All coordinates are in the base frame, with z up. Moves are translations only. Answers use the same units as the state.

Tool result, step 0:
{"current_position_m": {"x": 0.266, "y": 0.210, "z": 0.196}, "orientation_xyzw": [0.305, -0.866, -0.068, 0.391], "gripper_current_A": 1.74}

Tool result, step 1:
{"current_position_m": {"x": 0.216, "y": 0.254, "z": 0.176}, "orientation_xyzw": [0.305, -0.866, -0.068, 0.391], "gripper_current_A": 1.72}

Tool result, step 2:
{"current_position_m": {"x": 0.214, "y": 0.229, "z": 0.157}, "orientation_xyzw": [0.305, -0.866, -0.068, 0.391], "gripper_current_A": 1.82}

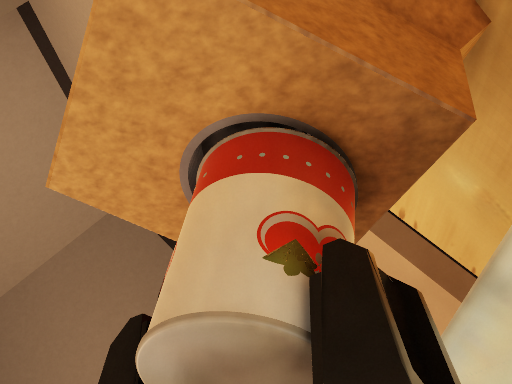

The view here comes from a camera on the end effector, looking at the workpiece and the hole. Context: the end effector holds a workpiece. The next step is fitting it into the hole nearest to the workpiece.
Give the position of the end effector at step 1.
{"x": 0.216, "y": 0.254, "z": 0.176}
